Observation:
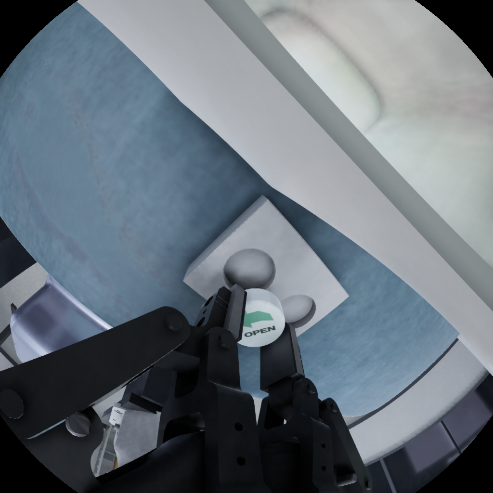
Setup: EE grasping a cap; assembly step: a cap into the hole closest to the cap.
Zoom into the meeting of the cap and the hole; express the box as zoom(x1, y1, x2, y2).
zoom(180, 210, 320, 350)
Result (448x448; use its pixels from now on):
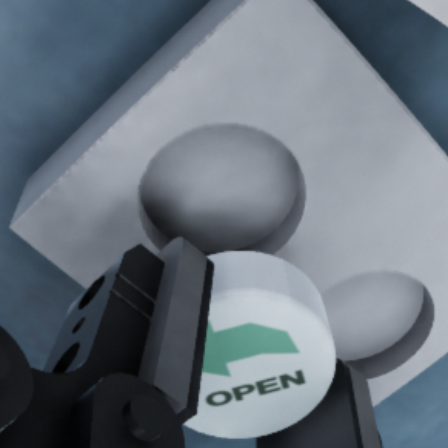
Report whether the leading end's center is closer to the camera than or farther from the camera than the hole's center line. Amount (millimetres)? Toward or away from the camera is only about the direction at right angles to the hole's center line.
12.0 mm farther
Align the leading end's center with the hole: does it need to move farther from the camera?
No
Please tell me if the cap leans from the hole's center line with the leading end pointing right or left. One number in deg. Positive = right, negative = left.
2
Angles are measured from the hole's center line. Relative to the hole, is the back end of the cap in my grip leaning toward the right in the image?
No
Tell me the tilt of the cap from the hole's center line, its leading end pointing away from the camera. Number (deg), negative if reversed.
6
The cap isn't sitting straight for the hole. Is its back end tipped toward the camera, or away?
Toward
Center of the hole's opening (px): [222, 202]
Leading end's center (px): [238, 327]
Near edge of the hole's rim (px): [209, 124]
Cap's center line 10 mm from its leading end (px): [241, 359]
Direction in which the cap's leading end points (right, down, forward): [-0.01, -0.26, 0.96]
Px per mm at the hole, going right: 4.8
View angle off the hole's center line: 29 degrees
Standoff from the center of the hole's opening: 26.5 mm
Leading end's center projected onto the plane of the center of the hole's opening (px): [225, 250]
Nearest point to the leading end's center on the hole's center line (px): [235, 274]
